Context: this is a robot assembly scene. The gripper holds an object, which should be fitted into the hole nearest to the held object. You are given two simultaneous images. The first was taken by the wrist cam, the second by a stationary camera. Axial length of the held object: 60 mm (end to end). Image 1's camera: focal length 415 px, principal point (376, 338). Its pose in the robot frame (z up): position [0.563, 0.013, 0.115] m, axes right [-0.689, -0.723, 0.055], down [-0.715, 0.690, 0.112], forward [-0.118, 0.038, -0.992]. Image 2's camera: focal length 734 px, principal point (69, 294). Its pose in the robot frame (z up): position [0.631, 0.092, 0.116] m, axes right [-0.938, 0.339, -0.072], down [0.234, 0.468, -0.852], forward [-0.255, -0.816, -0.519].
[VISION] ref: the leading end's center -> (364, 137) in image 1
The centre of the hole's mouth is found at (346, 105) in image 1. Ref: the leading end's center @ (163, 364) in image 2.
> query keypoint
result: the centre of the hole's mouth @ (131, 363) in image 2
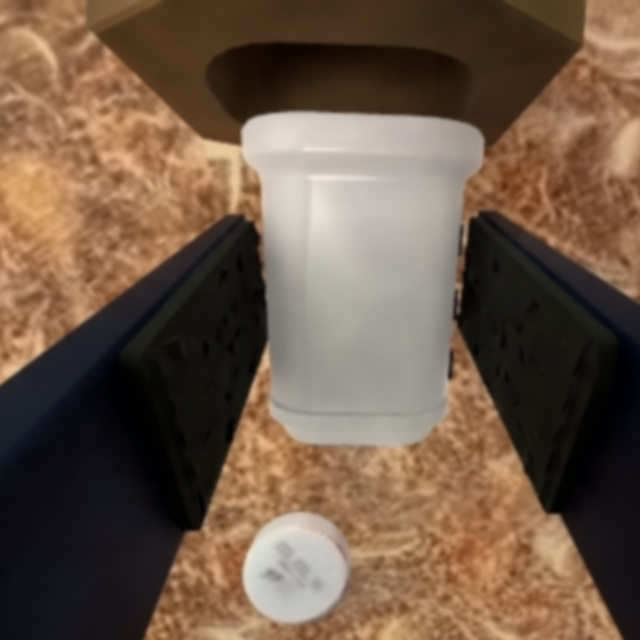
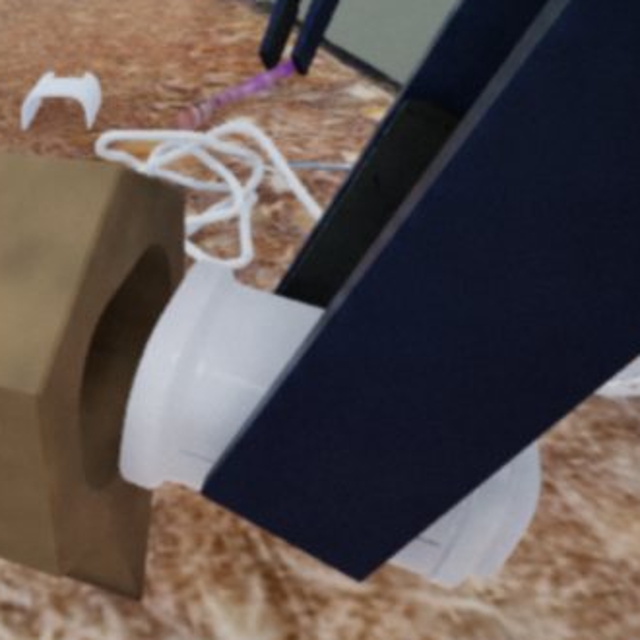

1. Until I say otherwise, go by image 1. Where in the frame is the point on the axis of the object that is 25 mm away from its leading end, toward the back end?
(361, 269)

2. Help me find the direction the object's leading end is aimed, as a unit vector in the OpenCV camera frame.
[0.03, -0.97, -0.26]

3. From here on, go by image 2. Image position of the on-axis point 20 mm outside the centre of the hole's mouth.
(239, 385)

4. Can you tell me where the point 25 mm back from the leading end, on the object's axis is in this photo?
(297, 409)

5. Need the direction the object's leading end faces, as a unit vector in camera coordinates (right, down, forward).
[-0.90, -0.29, 0.31]

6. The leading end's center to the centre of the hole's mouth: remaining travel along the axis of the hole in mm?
5 mm

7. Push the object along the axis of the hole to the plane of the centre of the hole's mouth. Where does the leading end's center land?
(138, 359)

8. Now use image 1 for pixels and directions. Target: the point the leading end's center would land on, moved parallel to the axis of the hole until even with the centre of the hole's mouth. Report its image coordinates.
(364, 109)

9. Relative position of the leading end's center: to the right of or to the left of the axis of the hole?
Right

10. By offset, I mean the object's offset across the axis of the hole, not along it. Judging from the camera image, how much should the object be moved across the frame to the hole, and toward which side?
3 mm toward the left

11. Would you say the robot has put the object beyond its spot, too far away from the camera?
Yes

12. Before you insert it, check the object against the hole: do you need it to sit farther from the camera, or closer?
Closer

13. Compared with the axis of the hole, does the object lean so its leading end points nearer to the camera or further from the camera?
Nearer

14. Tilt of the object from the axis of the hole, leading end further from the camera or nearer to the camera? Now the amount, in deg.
Nearer, 8°

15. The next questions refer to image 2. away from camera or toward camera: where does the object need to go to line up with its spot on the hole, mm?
toward camera, 4 mm
